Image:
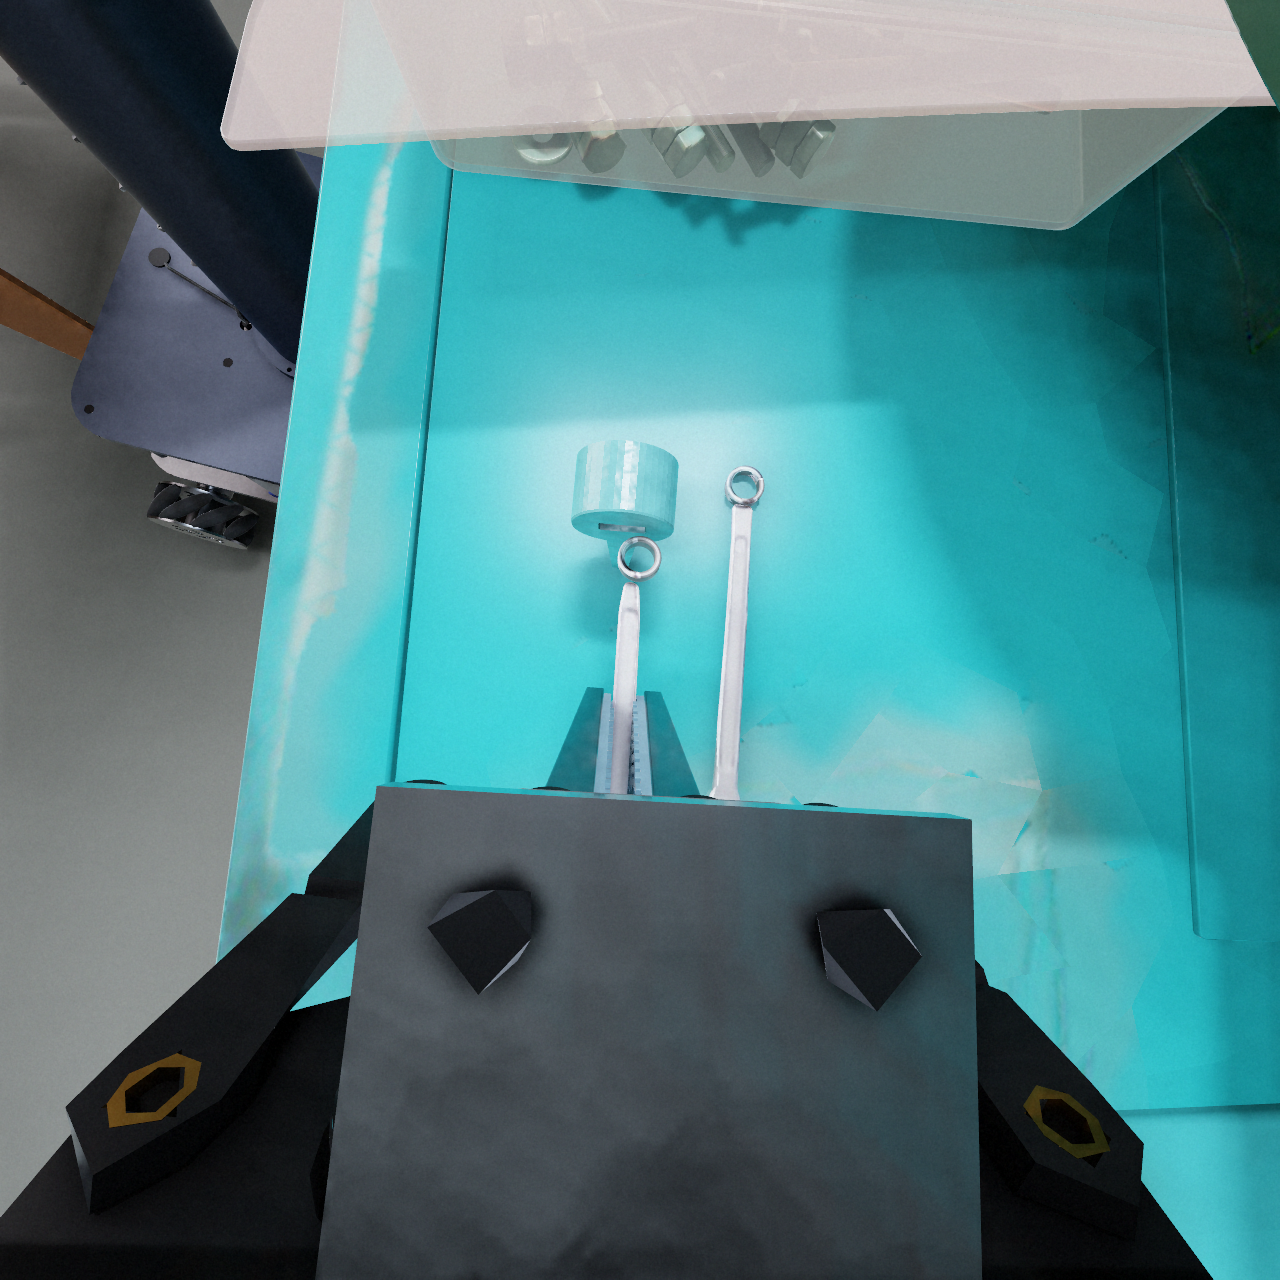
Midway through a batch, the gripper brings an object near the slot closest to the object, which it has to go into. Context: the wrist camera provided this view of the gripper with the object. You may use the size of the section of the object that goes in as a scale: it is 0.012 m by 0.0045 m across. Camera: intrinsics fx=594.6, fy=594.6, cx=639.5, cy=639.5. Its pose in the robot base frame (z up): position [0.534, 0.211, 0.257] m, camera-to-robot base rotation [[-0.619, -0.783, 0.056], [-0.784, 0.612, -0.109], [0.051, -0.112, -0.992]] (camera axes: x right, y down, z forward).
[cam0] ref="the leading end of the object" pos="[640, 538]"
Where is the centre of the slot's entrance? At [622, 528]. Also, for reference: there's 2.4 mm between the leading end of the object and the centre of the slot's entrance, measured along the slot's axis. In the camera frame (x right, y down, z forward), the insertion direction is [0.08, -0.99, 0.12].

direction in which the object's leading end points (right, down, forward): [0.06, -0.98, 0.19]
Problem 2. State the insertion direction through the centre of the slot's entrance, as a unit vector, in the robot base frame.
[0.73, -0.68, 0.00]
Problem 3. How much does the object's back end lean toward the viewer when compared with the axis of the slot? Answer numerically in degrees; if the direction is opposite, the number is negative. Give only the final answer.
5
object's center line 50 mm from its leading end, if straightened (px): [626, 718]
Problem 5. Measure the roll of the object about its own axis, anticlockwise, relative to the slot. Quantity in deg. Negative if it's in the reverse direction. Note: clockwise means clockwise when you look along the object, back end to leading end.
-1
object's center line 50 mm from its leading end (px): [629, 718]
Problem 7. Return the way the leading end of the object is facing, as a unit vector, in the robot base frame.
[0.74, -0.67, -0.08]
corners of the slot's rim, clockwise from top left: [598, 522], [647, 527], [645, 533], [598, 529]
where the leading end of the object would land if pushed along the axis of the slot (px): [641, 529]
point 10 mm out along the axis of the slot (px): [619, 563]
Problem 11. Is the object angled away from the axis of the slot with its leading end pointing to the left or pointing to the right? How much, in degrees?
left, 1 deg
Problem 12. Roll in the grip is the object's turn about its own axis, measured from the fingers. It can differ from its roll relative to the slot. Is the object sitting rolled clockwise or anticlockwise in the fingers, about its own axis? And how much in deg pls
clockwise, 1 deg
